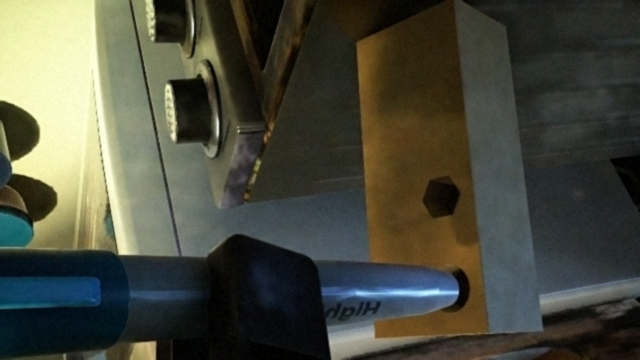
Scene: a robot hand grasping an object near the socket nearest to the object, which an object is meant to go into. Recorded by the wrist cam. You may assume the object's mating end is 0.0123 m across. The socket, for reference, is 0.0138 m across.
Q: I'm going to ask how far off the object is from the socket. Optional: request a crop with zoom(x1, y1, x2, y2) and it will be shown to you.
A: zoom(350, 90, 620, 360)
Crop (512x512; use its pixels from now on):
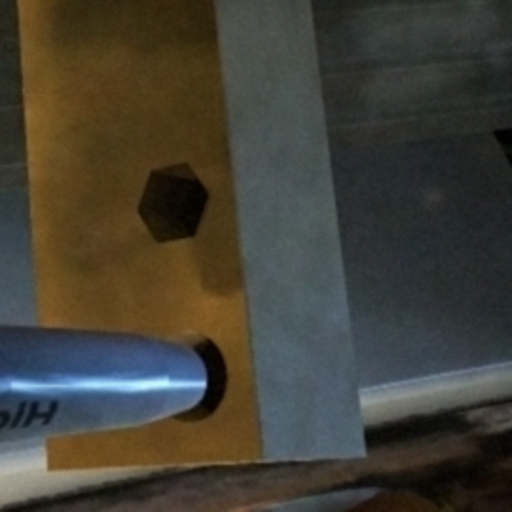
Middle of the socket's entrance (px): [187, 376]
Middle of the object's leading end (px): [179, 377]
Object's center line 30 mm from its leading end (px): [45, 381]
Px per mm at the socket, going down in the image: 6.7
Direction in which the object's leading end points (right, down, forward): [0.69, 0.10, 0.72]
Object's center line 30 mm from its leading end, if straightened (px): [39, 371]
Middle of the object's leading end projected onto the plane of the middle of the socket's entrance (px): [229, 379]
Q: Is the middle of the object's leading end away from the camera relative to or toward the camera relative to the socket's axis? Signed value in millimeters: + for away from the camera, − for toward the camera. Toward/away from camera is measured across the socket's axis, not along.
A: -7.2
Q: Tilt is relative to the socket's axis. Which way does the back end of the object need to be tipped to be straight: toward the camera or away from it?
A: The back end needs to be tipped away from the camera.
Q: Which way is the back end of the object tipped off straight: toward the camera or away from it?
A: The back end is tipped toward the camera.
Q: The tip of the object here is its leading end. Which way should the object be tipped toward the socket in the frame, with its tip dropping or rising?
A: dropping
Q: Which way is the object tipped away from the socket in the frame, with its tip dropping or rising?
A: rising
